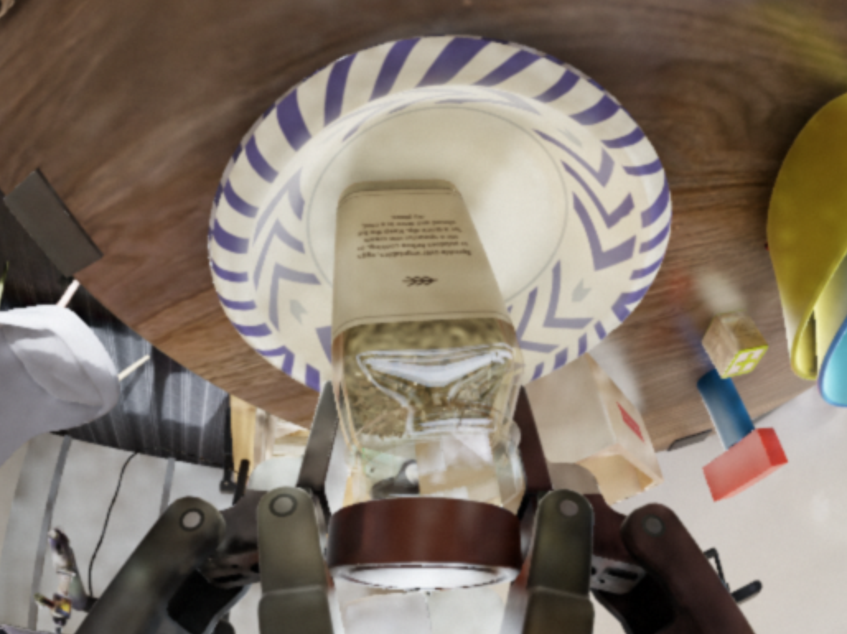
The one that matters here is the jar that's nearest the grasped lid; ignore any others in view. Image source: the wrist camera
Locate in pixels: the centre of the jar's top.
[439, 501]
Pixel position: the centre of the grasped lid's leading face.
[424, 526]
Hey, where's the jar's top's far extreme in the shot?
[440, 523]
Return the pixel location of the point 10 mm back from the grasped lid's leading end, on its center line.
[423, 569]
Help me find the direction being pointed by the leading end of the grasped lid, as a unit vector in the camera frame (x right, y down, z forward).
[0.04, -0.82, 0.57]
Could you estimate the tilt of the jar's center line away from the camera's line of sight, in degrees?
72
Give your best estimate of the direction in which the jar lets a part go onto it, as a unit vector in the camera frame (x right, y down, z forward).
[-0.09, -0.82, 0.57]
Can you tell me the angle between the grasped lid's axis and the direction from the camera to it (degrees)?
75
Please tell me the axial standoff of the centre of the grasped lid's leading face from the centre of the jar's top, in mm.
3.7
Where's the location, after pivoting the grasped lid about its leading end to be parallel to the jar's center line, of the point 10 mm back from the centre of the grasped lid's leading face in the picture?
[428, 569]
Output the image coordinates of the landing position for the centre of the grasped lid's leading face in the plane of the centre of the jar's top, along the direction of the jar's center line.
[422, 511]
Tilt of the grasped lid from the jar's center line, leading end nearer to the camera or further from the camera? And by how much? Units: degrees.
1 degree further
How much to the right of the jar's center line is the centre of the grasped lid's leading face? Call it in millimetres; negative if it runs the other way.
-4.1
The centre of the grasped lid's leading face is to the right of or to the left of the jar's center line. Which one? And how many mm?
4.1 mm left
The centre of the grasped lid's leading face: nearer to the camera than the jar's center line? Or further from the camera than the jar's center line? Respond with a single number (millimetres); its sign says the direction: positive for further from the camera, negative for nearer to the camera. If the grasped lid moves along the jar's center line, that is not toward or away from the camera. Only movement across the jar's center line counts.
5.8
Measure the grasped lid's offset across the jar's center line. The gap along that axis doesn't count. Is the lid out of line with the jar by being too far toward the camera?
No
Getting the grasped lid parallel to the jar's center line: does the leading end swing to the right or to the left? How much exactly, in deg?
7 degrees left
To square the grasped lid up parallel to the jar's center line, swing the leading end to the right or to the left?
left
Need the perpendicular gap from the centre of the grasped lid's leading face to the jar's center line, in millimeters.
7.1
